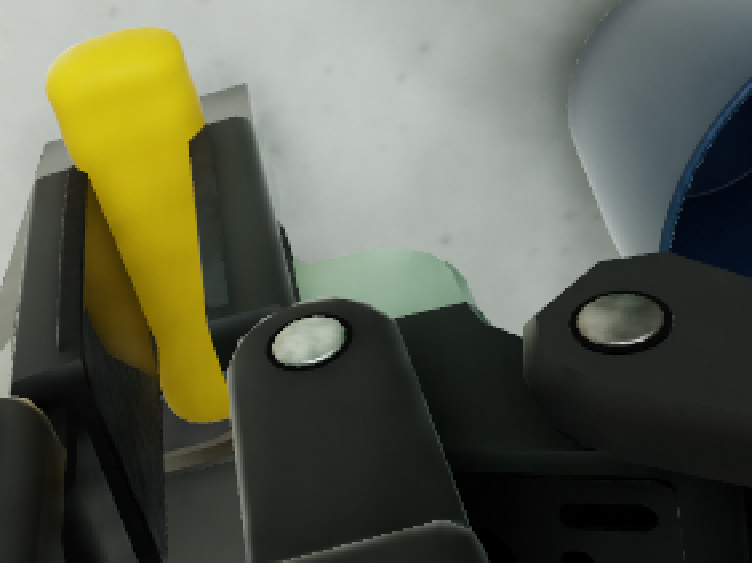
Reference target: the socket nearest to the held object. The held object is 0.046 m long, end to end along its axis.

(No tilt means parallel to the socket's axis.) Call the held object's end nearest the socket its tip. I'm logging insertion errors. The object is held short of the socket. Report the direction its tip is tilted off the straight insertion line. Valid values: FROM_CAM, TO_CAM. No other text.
FROM_CAM
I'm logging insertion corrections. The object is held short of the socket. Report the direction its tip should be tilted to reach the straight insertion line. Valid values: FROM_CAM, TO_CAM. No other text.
TO_CAM
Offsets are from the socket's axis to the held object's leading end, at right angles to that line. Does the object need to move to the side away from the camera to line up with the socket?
Yes
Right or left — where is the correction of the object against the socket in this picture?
Left
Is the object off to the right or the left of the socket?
It's off to the right.
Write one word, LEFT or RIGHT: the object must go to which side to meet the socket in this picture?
LEFT
